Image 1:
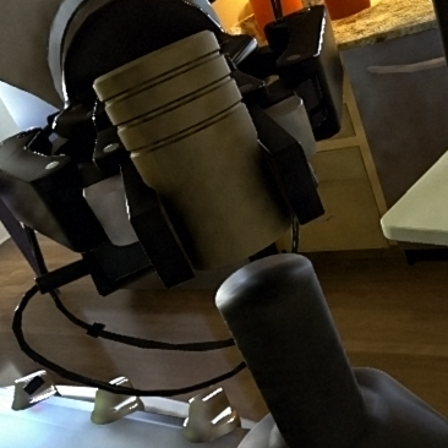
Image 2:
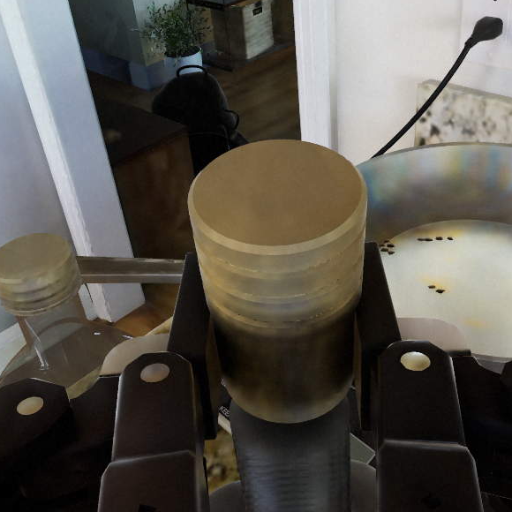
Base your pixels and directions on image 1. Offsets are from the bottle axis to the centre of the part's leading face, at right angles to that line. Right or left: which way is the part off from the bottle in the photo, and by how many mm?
Left, 0.8 mm
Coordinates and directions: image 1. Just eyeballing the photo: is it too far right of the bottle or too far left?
It's too far left.
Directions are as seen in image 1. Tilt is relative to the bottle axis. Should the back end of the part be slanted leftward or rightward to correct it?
It should be slanted rightward.
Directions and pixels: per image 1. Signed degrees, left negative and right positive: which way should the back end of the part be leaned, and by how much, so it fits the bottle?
+2°
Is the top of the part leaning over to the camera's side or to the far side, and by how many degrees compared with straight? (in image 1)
To the far side, 8 degrees.
